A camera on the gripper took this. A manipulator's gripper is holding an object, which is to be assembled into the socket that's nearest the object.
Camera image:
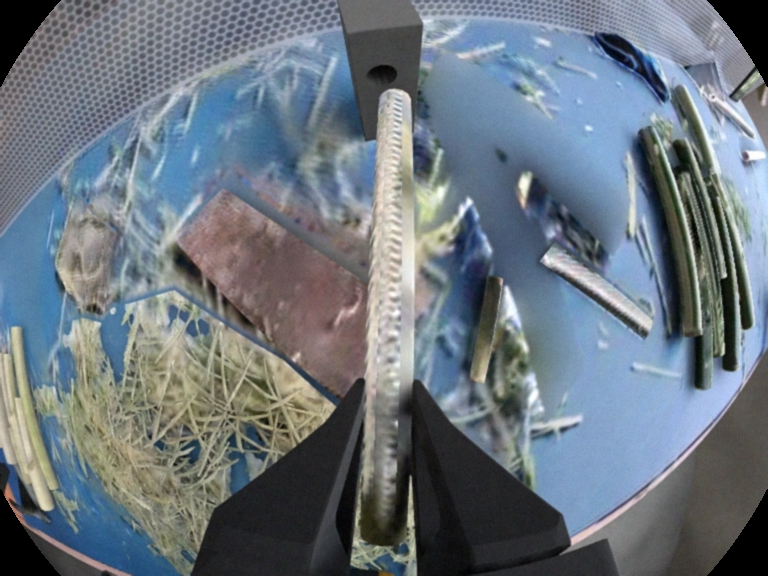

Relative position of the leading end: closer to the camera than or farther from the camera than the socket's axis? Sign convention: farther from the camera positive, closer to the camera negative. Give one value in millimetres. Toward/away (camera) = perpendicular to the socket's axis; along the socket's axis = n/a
0

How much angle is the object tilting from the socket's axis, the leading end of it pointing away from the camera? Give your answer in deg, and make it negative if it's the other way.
+13

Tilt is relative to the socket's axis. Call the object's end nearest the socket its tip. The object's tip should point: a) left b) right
a

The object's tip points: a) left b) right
b

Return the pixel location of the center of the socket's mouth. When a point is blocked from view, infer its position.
(381, 76)

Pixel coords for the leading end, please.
(395, 100)

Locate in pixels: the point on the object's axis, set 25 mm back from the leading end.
(394, 129)

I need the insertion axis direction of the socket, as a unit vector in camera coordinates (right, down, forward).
[-0.20, -0.97, 0.10]

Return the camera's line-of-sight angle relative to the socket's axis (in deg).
44

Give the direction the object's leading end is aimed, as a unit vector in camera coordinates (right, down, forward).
[0.03, -0.96, 0.28]

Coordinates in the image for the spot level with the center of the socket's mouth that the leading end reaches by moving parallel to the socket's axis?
(386, 74)

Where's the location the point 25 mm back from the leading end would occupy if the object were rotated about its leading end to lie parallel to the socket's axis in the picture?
(405, 134)

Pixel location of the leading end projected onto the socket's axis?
(390, 102)
